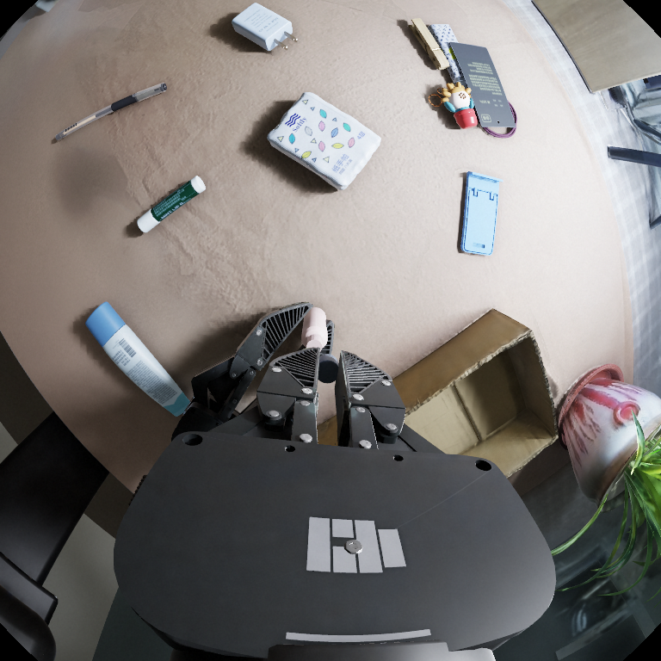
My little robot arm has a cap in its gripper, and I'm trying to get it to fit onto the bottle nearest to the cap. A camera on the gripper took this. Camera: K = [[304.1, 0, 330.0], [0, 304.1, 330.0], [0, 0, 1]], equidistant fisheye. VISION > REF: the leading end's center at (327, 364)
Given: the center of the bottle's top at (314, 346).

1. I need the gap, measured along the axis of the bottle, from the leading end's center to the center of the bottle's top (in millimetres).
26.2 mm
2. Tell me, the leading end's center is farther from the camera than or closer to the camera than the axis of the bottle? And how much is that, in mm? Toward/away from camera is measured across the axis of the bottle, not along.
farther, 1.6 mm
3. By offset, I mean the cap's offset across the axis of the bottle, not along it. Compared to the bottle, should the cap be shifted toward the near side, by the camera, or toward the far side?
Toward the near side, 1.6 mm.
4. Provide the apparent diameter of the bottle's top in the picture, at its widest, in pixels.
16 px
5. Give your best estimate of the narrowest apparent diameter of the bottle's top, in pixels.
14 px
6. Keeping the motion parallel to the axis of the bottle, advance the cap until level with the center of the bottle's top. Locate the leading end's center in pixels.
(326, 348)
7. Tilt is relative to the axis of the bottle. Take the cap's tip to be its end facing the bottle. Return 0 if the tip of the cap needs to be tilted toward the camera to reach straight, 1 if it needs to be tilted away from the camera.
0
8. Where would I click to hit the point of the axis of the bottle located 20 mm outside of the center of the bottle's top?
(314, 358)
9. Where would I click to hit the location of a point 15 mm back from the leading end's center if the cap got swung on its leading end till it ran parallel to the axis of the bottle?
(327, 375)
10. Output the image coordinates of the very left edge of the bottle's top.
(306, 347)
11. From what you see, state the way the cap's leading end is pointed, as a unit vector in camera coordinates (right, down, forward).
[-0.02, -0.22, 0.98]
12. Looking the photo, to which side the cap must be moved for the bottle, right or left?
Left
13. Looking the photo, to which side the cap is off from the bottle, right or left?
Right
